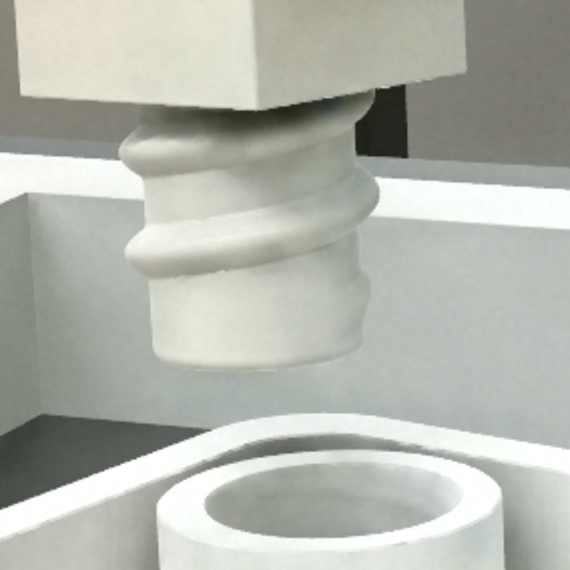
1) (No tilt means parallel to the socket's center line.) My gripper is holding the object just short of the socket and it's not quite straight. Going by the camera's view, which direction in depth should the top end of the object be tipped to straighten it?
Toward the camera
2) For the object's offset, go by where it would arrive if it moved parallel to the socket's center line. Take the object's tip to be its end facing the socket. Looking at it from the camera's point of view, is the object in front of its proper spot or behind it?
behind
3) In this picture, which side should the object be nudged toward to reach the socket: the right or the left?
It should be nudged toward the right.
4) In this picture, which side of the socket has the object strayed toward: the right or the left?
It has strayed toward the left.
